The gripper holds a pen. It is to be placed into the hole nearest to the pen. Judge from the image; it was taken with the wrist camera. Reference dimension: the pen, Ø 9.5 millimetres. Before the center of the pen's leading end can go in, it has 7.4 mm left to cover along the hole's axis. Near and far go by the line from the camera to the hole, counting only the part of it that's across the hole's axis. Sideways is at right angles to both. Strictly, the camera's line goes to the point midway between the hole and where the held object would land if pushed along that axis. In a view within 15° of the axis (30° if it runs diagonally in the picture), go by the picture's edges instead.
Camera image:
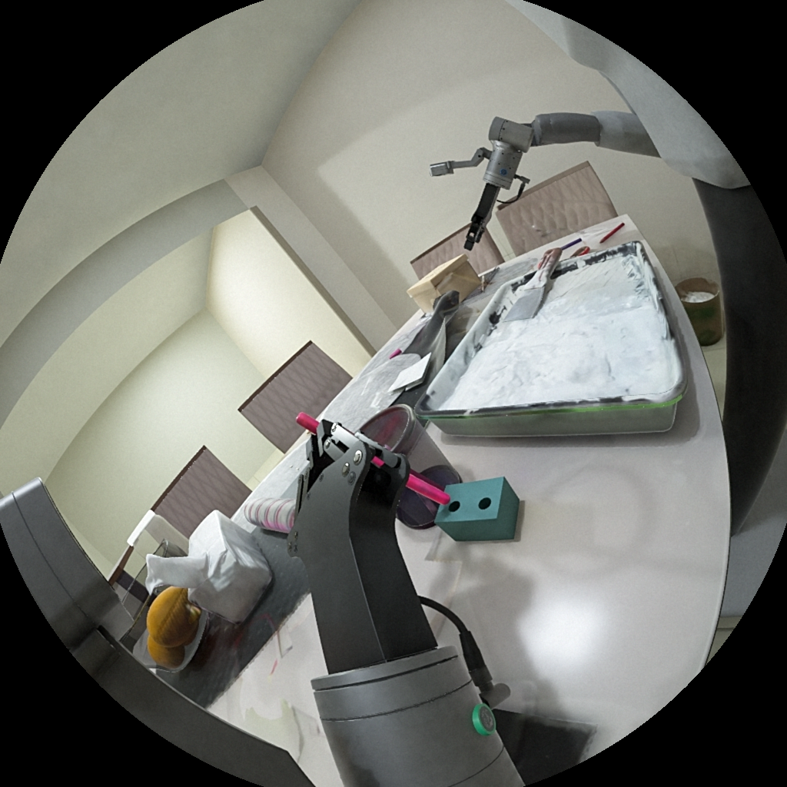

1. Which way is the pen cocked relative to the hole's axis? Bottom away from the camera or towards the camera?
Towards
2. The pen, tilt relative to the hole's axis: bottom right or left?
Right
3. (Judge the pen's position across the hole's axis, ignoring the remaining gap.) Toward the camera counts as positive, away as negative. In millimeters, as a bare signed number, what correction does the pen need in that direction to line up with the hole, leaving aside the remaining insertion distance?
3.0
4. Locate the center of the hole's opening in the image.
[454, 506]
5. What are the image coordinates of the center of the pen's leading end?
[447, 500]
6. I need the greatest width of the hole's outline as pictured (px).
13 px
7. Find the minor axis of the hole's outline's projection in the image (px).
9 px
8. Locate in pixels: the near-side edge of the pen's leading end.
[449, 503]
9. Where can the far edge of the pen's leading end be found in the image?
[445, 498]
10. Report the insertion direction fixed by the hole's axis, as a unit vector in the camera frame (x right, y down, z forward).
[0.60, 0.73, 0.34]
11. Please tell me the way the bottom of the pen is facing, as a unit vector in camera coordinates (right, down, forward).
[0.82, 0.53, 0.23]
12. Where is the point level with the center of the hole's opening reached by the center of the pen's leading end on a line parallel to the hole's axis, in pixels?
[451, 505]
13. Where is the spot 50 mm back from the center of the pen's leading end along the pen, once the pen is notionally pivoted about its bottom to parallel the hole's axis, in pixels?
[412, 463]
